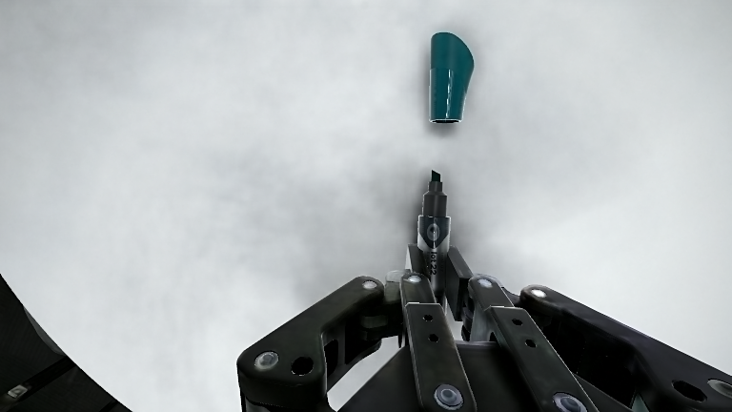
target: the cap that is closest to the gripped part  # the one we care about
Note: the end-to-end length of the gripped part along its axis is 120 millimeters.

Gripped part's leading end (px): (434, 170)
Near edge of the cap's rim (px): (445, 119)
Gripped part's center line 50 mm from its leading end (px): (430, 264)
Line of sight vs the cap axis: 83 deg
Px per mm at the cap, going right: 2.0
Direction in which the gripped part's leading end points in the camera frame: [0.04, -1.00, -0.02]
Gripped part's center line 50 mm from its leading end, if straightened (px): (429, 261)
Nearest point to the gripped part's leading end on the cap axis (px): (442, 170)
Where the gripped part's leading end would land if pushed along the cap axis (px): (437, 121)
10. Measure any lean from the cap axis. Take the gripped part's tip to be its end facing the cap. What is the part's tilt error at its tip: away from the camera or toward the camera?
The tip is off by 8° away from the camera.
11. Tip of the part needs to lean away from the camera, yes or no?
No
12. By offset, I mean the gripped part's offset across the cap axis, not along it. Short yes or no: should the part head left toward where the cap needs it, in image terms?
No
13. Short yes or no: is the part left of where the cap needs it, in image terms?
Yes
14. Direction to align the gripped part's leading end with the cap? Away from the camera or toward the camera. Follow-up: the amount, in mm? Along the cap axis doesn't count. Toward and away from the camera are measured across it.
Unclear from this view: probably between 3.0 mm toward and 15.0 mm away. I'd look again from closer, or from another side.
